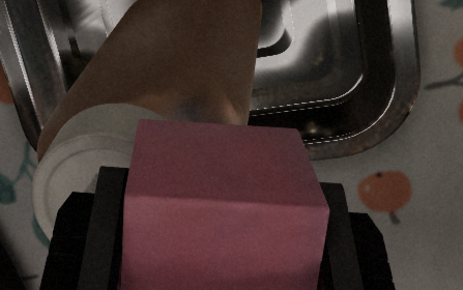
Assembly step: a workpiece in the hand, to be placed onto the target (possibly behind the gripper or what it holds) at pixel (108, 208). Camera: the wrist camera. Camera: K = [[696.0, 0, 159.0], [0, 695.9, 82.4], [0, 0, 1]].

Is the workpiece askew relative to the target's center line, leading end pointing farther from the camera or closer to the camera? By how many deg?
farther, 6°

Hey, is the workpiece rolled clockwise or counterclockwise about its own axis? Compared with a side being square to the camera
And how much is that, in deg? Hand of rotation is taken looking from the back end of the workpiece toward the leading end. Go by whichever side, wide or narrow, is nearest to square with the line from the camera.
clockwise, 8°

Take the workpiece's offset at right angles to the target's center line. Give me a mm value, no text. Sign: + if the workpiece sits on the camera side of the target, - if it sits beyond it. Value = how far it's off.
18.4

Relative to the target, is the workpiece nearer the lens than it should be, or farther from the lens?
Nearer

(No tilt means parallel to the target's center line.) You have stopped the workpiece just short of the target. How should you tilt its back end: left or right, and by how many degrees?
Left, 6°

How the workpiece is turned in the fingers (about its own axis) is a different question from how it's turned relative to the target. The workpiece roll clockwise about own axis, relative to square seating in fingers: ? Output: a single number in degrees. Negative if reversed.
-1
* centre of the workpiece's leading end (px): (212, 189)
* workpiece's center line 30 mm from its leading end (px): (218, 264)
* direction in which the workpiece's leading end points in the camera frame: [0.04, -0.32, 0.95]
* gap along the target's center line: 6.5 mm
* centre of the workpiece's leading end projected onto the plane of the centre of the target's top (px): (215, 175)
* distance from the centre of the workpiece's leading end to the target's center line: 29.0 mm
